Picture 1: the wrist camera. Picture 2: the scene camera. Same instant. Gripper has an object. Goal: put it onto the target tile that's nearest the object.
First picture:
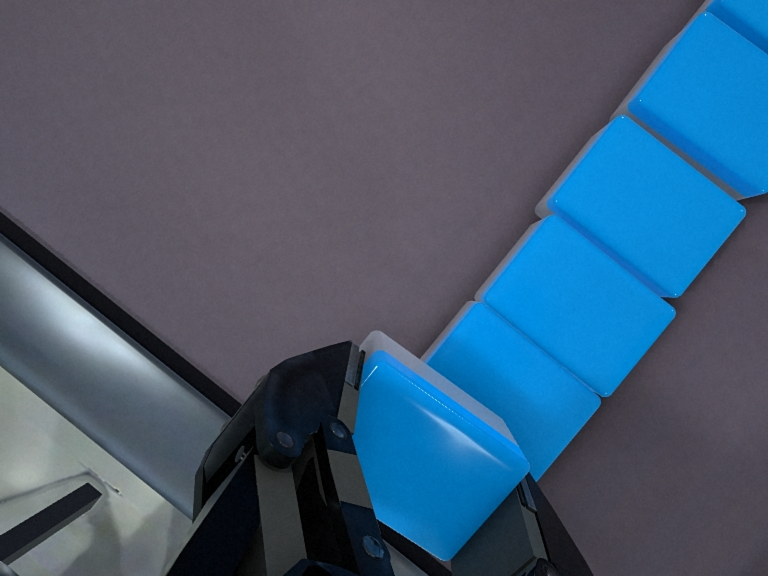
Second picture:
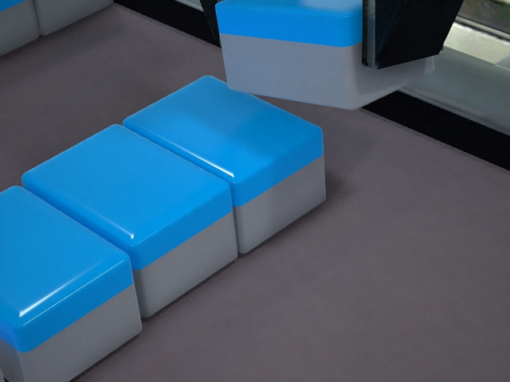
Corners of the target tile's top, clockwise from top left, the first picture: (480, 299), (605, 401), (532, 489), (407, 387)
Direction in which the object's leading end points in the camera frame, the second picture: [0.14, 0.92, 0.37]
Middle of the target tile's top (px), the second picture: (220, 122)
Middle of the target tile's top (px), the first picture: (506, 394)

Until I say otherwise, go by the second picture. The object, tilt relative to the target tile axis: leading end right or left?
Right

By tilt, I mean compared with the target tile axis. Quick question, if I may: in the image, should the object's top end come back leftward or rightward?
It should come back 3.6° rightward.
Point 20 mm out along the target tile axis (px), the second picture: (213, 63)
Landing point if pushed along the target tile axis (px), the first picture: (404, 412)
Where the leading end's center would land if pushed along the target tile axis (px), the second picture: (330, 111)
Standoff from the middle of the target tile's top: 10.0 mm

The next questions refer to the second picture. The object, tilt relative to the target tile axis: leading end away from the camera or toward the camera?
Toward

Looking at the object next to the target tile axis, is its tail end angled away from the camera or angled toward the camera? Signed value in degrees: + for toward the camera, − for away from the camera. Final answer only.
-14.1
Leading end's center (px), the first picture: (405, 420)
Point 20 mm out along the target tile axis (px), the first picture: (519, 407)
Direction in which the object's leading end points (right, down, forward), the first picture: [-0.07, -0.23, 0.97]

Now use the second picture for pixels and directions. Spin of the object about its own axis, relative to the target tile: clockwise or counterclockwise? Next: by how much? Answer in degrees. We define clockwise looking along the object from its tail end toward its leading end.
1.7 degrees counterclockwise
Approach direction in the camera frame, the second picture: [0.08, 0.81, 0.58]
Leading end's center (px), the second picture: (329, 82)
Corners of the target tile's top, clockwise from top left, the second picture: (118, 119), (207, 70), (325, 126), (234, 182)
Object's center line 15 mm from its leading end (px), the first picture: (410, 445)

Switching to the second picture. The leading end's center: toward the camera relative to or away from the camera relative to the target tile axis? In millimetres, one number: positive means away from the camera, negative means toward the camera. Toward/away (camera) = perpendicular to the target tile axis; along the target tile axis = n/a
1.4

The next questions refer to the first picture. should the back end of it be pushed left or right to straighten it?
left

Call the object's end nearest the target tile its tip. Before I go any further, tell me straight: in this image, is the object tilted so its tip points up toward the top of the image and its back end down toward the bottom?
Yes

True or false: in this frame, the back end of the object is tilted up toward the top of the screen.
False
